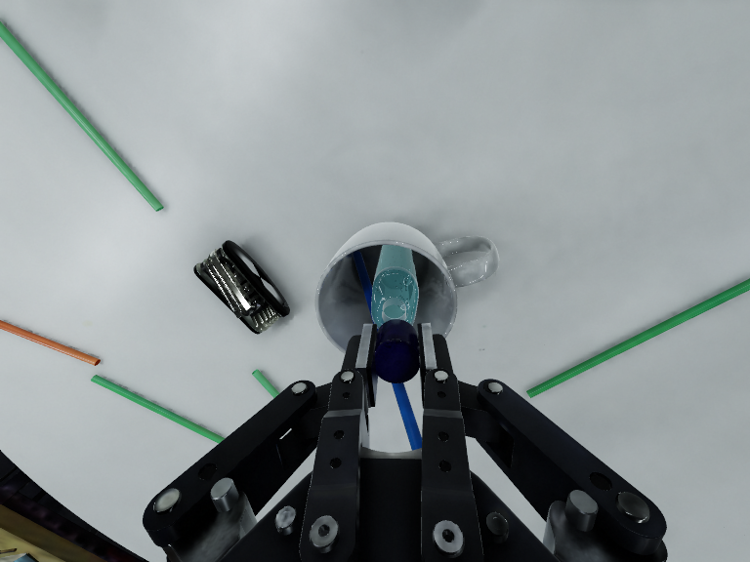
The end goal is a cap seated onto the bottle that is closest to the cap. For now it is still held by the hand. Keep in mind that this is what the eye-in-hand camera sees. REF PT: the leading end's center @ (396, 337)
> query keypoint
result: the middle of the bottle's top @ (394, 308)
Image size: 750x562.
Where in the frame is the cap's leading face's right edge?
(417, 338)
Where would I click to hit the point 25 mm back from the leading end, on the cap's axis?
(395, 361)
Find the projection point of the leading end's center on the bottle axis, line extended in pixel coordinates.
(393, 337)
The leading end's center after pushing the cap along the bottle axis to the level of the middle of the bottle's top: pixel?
(397, 309)
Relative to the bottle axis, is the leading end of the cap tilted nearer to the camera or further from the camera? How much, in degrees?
further, 7 degrees
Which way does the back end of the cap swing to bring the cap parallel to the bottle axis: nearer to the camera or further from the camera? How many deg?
further, 7 degrees
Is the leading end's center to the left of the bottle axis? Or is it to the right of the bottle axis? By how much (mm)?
right, 2 mm
